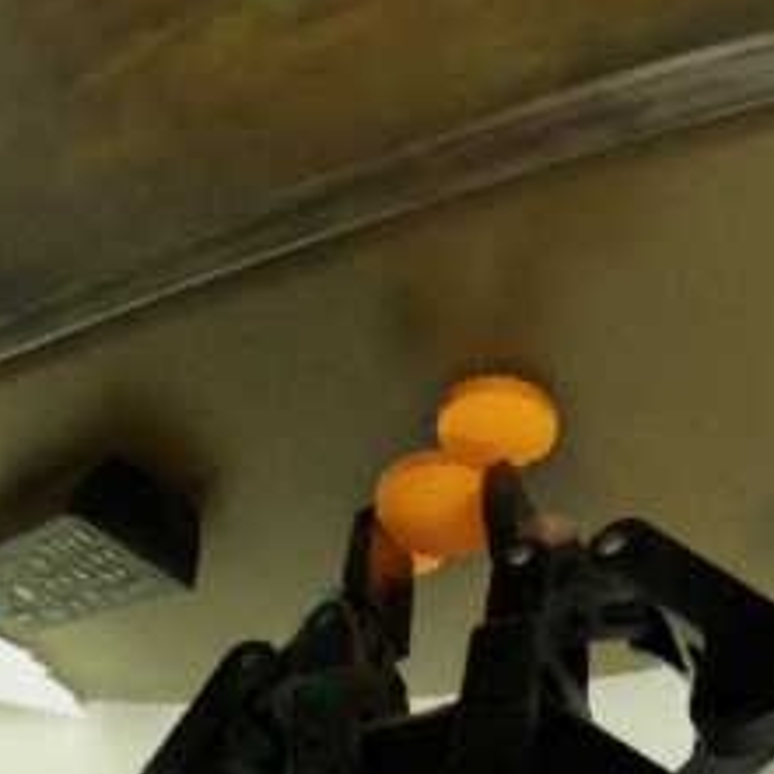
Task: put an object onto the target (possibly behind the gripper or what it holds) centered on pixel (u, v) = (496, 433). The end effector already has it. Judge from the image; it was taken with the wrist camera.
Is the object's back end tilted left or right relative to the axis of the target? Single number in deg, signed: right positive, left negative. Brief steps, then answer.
Leading end at (438, 497)
10 mm back along its center line: (440, 524)
If it were straight, that would be at (435, 530)
The difference has a component of 4.5 px right
At about 4.09 px/mm, that's 4.5 / 4.09 = 1.1 mm
Its back end leans asin(1.1 / 10) = 6° that way, so its leading end points left
Answer: 6
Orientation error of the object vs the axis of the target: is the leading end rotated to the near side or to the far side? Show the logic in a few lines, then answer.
If it were straight, the object would be seen about 56° from end-on
It's seen about 42° from end-on
Its back end leans 56 - 42 = 14° to the near side, so its leading end points to the far side
Answer: far side
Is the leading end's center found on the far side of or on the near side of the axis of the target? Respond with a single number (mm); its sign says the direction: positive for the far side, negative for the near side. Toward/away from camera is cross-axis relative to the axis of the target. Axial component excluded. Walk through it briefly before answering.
Leading end at (438, 497), target at (496, 433)
Gap along the axis ≈ 21.0 mm
Pushed straight on, it lands at (445, 433)
Its miss has a component of 3.9 px to the far side
Scale that way ≈ 2.34 px/mm
Offset = 3.9 / 2.34 = 1.7 mm
Answer: 1.7
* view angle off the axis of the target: 51°
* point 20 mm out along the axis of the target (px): (493, 494)
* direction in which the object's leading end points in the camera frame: [-0.12, -0.49, 0.86]
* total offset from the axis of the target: 13.9 mm
